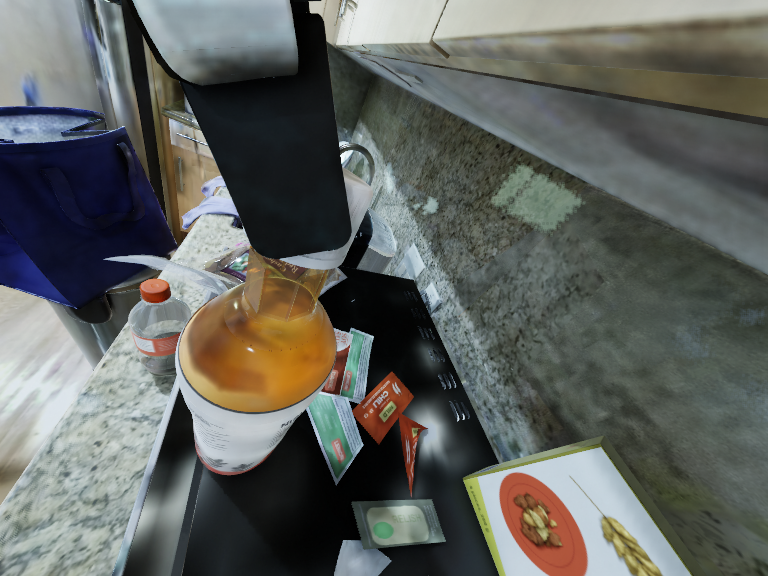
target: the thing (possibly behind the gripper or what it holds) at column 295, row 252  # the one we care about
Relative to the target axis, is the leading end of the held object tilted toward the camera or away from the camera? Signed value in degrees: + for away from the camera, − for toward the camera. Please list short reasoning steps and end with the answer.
If it were straight, the held object would be seen about 55° from end-on
It's seen about 66° from end-on
Its top leans 66 - 55 = 11° away from the camera, so its leading end points toward the camera
Final answer: -11
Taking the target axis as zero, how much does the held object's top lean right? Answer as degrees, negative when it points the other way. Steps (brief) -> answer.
Leading end at (298, 240)
10 mm back along its center line: (308, 211)
If it were straight, that would be at (306, 213)
The difference has a component of 1.7 px right
At about 3.7 px/mm, that's 1.7 / 3.7 = 0.5 mm
Its top leans asin(0.5 / 10) = 3° that way, so its leading end points left
Final answer: 3
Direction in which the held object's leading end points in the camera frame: [-0.46, 0.77, 0.44]
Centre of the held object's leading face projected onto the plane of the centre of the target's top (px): (295, 251)
